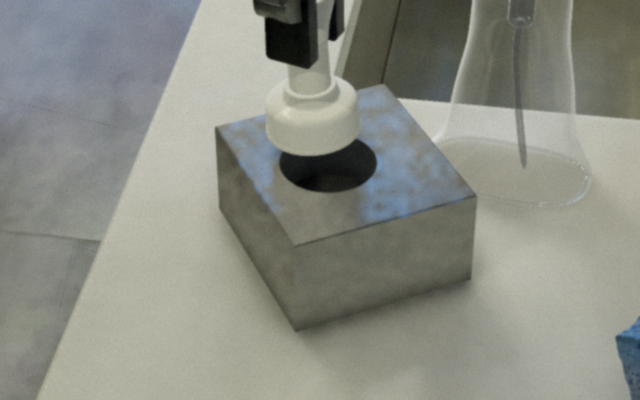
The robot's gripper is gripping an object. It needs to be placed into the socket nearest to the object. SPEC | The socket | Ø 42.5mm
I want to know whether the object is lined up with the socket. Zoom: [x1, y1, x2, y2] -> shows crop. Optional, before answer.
[230, 60, 420, 250]
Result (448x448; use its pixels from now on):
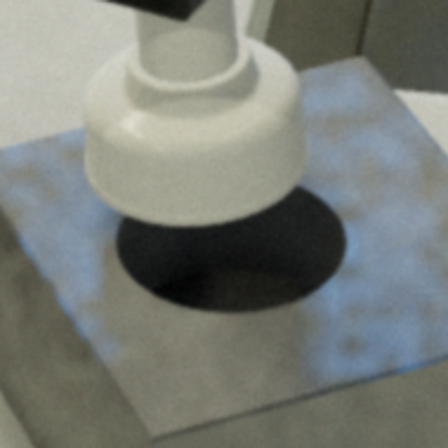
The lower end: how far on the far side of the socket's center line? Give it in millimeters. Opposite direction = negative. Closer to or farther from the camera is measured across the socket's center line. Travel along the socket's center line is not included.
15.6
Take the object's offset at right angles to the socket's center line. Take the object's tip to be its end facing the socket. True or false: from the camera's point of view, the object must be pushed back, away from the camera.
False
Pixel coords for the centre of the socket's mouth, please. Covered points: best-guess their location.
[231, 241]
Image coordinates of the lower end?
[197, 160]
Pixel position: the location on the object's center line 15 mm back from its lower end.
[191, 94]
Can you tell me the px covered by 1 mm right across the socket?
5.4
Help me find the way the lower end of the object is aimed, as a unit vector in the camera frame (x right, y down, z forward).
[0.07, 0.79, 0.61]
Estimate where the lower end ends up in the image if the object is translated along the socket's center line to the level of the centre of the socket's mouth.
[197, 190]
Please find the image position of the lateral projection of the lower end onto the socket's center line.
[231, 211]
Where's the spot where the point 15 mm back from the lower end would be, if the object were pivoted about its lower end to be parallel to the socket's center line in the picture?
[197, 95]
